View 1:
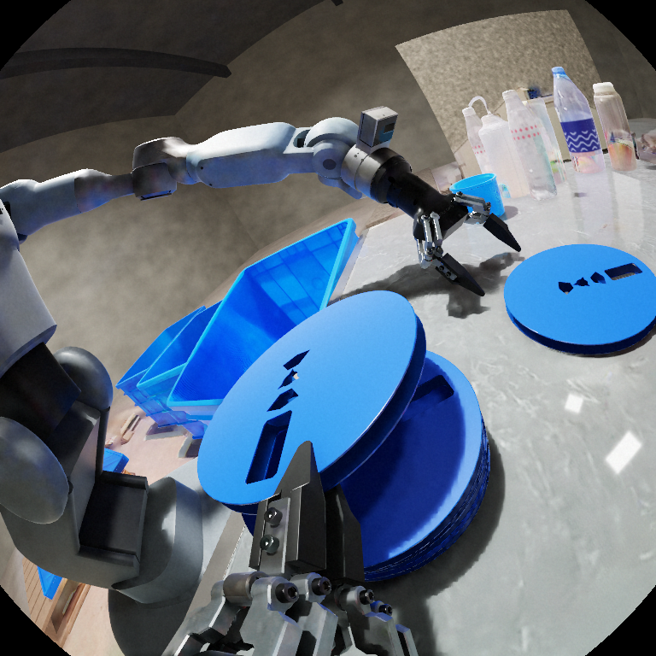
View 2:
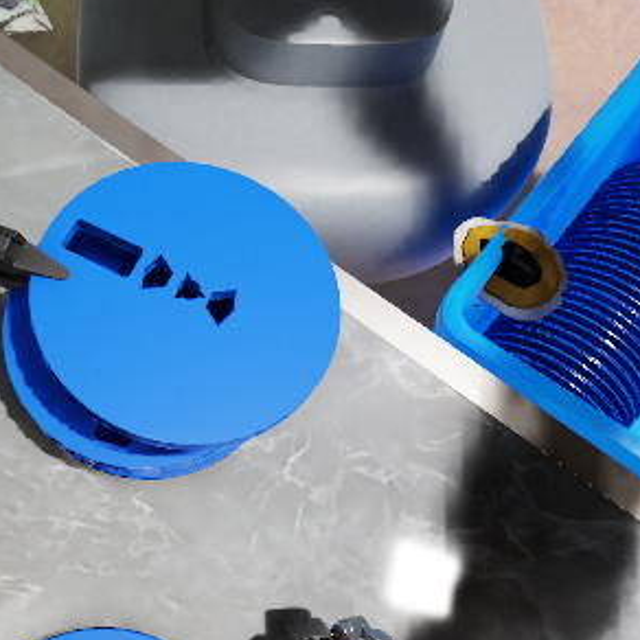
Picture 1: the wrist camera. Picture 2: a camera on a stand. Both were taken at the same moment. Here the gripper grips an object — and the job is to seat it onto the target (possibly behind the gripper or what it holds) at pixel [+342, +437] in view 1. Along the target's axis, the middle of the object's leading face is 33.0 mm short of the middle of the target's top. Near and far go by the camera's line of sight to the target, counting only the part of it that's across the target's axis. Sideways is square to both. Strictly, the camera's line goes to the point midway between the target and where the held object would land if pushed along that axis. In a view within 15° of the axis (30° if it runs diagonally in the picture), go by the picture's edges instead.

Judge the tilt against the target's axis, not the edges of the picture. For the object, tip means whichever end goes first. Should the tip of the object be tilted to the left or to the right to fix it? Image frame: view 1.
The tip should be tilted to the left.

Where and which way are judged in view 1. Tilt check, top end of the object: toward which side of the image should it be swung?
Right

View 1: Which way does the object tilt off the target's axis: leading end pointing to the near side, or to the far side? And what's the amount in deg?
7° to the near side

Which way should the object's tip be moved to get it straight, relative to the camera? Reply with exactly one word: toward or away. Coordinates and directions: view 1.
away

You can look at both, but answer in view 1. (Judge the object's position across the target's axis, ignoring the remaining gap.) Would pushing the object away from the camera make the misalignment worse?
Yes

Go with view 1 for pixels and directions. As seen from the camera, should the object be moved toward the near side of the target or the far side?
near

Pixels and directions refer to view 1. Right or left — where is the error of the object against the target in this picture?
Left

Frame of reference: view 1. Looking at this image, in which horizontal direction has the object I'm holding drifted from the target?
To the left.
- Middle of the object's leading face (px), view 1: [300, 390]
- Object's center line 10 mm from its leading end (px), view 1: [291, 380]
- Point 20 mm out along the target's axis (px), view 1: [327, 419]
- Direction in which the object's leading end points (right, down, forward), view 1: [0.59, 0.73, 0.34]
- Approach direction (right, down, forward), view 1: [0.48, 0.76, 0.44]
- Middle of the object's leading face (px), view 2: [186, 298]
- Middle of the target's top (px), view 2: [146, 322]
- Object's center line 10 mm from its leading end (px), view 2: [188, 290]
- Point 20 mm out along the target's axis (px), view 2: [144, 312]
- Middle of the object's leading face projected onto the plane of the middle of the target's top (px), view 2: [185, 316]
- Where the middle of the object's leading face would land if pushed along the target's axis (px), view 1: [324, 419]

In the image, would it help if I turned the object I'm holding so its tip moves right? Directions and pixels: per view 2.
Yes

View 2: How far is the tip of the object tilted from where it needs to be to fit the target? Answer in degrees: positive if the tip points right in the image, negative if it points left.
-7°

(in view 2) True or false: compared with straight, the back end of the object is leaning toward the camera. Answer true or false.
false

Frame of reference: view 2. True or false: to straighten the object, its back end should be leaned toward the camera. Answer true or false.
true

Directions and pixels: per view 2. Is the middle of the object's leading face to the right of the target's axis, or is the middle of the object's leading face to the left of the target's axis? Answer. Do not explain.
Right

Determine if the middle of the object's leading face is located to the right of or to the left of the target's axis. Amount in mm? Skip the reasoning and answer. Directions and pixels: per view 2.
25 mm right
